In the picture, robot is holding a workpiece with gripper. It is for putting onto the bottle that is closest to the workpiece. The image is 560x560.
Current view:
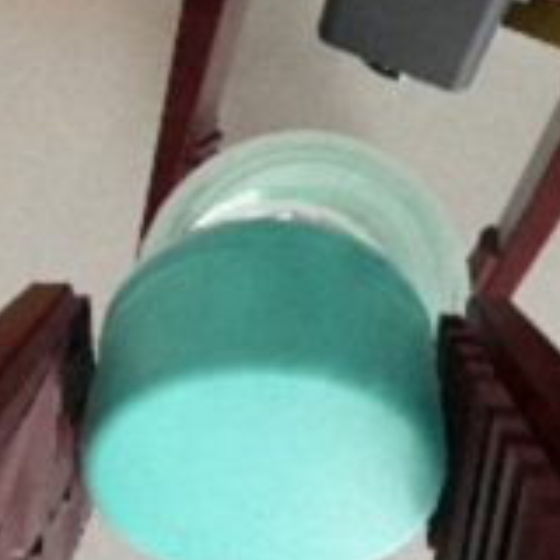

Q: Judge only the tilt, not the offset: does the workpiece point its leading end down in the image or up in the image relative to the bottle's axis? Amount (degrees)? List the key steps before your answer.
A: Leading end at x=265, y=359
10 mm back along its center line: x=262, y=432
If it were straight, that would be at x=257, y=371
The difference has a component of 65.1 px down in the image
At about 10.83 px/mm, that's 65.1 / 10.83 = 6.0 mm
Its rear end leans asin(6.0 / 10) = 37° that way, so its leading end points up in the image
=> up, 37°
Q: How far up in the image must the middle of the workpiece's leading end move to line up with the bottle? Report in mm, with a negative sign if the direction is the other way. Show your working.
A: Leading end at x=265, y=359, bottle at x=284, y=324
Gap along the axis ≈ 19.6 mm
Pushed straight on, it lands at x=277, y=342
Its miss has a component of 18.2 px down in the image
Scale that way ≈ 8.01 px/mm
Offset = 18.2 / 8.01 = 2.3 mm
=> 2.3
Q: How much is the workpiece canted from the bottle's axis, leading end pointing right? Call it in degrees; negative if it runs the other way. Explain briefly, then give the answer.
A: Leading end at x=265, y=359
10 mm back along its center line: x=262, y=432
If it were straight, that would be at x=257, y=371
The difference has a component of 4.2 px right
At about 10.93 px/mm, that's 4.2 / 10.93 = 0.4 mm
Its rear end leans asin(0.4 / 10) = 2° that way, so its leading end points left
=> -2
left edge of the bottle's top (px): x=151, y=323
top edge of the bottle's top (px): x=285, y=183
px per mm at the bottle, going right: 8.0
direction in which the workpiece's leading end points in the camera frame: [0.05, -0.75, 0.66]
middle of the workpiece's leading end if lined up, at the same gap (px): x=273, y=336
